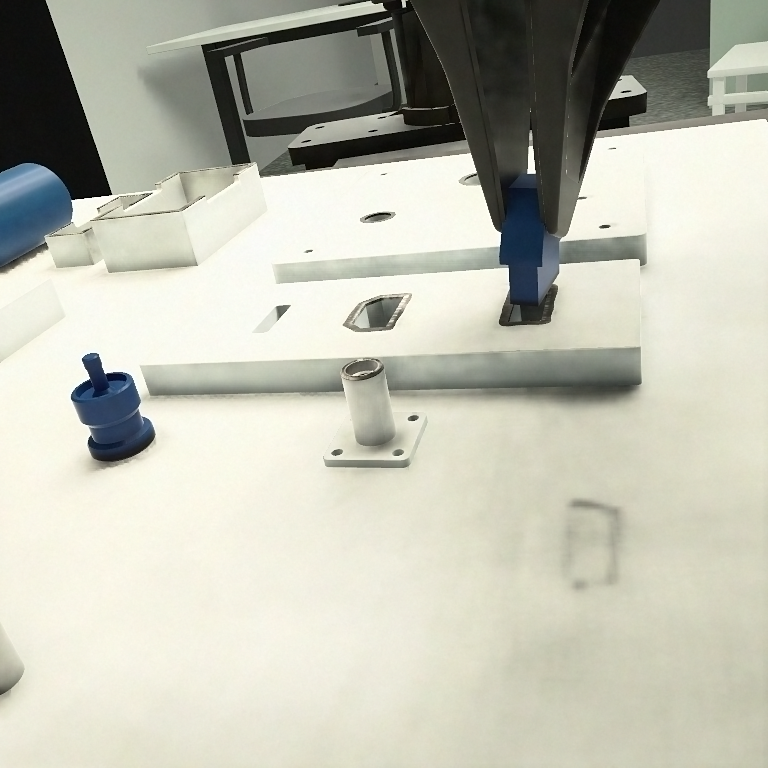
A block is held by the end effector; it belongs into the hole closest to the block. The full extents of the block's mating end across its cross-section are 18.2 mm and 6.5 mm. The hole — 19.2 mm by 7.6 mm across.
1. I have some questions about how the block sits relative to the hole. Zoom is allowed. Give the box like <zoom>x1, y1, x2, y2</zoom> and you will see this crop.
<zoom>380, 110, 640, 370</zoom>
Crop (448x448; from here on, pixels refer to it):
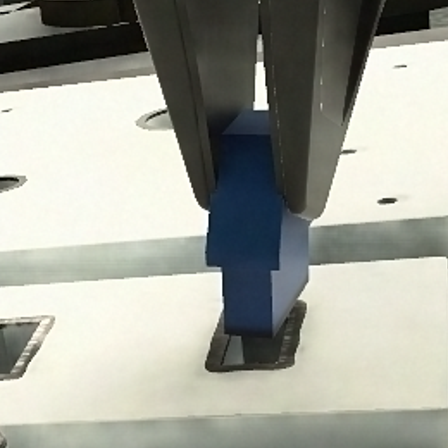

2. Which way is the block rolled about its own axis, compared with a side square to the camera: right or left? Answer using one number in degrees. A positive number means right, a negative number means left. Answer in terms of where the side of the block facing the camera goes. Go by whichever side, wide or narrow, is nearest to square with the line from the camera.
-16.8

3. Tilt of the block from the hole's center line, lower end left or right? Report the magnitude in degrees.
3.0° left

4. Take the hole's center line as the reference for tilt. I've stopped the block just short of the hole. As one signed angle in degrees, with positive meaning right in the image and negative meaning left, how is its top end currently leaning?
3.0°

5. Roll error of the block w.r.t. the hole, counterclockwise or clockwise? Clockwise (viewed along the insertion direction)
Clockwise

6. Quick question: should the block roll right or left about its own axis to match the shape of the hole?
Right

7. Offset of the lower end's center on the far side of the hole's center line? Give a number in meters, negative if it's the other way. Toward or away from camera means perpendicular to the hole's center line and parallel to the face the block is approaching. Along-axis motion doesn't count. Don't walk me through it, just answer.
0.0019

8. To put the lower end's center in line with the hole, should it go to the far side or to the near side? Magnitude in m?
0.0019 m to the near side

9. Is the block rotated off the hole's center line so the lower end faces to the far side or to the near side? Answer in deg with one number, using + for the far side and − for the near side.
3.3

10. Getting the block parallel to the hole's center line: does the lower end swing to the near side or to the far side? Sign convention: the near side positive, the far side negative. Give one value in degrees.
3.3

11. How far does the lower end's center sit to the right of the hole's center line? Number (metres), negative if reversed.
0.0018
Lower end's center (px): (268, 306)
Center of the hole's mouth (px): (257, 334)
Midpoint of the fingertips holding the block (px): (263, 213)
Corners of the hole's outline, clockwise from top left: (237, 307), (292, 304), (278, 362), (219, 365)
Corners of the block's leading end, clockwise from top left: (263, 277), (309, 280), (273, 338), (224, 334)
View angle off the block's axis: 64.6°
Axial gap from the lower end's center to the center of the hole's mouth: 0.0030 m
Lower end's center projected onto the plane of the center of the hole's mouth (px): (270, 327)
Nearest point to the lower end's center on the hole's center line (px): (255, 313)
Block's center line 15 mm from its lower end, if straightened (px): (258, 199)
